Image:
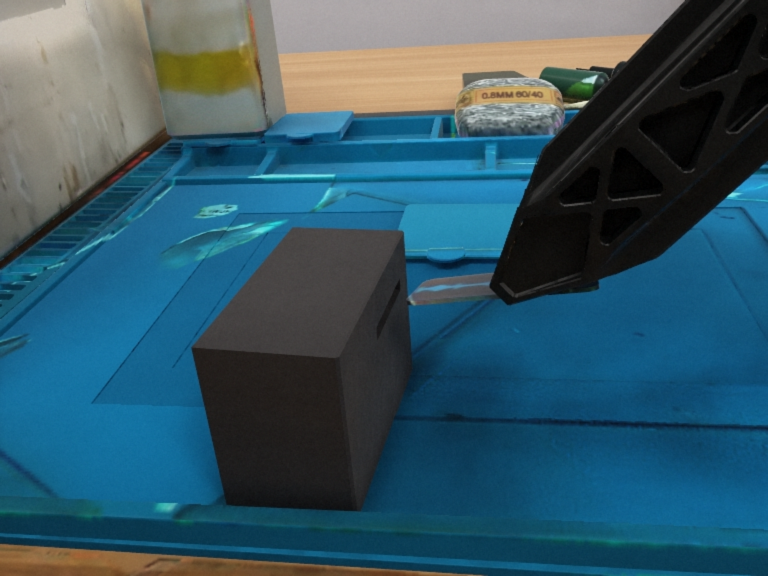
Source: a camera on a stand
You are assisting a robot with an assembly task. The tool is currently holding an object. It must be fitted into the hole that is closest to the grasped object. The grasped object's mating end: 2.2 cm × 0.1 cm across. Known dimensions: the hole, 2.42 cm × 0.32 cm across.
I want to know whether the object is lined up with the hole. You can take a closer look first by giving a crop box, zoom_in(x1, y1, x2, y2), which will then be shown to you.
zoom_in(320, 190, 520, 390)
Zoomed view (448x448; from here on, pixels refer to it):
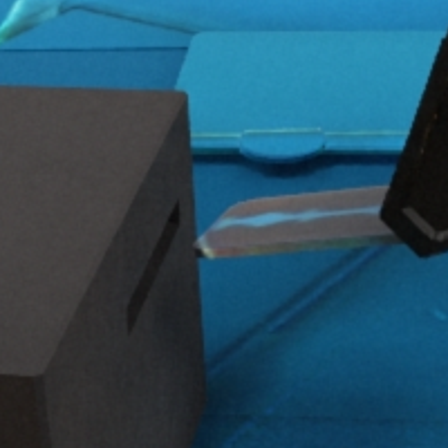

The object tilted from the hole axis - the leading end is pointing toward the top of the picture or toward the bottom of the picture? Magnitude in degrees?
down, 7.5°

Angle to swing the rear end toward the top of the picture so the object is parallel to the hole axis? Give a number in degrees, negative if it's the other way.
-7.5

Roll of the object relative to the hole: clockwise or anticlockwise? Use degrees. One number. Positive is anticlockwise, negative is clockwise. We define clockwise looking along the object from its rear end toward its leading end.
-13.5

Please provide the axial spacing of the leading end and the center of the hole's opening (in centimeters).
0.7 cm

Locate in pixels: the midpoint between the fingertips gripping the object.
(415, 207)

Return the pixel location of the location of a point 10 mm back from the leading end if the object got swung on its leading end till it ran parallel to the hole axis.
(309, 233)

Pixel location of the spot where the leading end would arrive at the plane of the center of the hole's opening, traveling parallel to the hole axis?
(147, 225)

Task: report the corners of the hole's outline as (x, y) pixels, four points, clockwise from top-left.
(178, 197), (180, 223), (128, 337), (126, 309)

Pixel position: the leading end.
(211, 228)

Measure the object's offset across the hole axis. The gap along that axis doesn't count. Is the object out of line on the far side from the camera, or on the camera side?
On the camera side, 4 mm.

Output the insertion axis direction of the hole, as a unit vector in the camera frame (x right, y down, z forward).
[-0.97, -0.05, 0.24]

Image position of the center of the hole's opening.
(154, 263)

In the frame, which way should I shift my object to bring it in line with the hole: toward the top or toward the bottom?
bottom

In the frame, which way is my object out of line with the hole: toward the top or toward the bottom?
top

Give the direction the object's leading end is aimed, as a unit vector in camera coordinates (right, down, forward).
[-0.94, 0.09, 0.33]

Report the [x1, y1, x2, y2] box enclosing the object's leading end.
[184, 201, 236, 259]

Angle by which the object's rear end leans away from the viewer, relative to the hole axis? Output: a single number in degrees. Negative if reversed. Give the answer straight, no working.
-6.0
